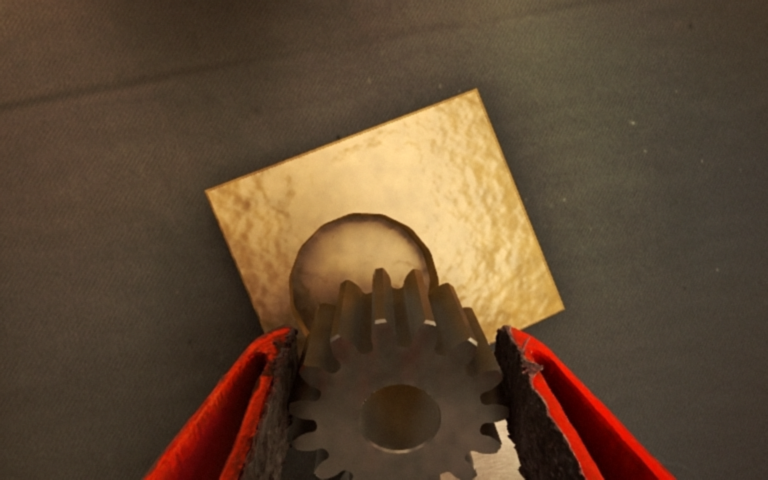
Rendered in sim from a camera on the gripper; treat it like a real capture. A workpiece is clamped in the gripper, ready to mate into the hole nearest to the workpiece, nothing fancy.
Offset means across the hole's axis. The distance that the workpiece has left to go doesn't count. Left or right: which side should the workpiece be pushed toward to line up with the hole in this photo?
left
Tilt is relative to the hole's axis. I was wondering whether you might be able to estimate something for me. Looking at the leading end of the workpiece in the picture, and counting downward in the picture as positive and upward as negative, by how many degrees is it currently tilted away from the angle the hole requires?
-19°
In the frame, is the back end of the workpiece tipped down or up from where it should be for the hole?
down
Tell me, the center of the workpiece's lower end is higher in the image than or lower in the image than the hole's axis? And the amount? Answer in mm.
lower, 12.8 mm
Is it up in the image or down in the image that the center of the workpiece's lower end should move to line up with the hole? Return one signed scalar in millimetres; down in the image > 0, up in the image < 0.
-12.8
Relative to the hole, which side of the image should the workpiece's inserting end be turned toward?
Left
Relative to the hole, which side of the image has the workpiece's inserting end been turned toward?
Right
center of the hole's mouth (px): [365, 287]
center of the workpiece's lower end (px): [393, 347]
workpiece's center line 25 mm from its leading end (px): [399, 418]
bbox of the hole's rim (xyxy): [288, 213, 437, 363]
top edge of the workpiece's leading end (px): [395, 266]
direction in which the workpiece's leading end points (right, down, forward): [-0.02, -0.30, 0.95]
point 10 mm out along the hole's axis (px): [368, 290]
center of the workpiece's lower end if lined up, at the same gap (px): [373, 294]
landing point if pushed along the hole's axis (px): [382, 331]
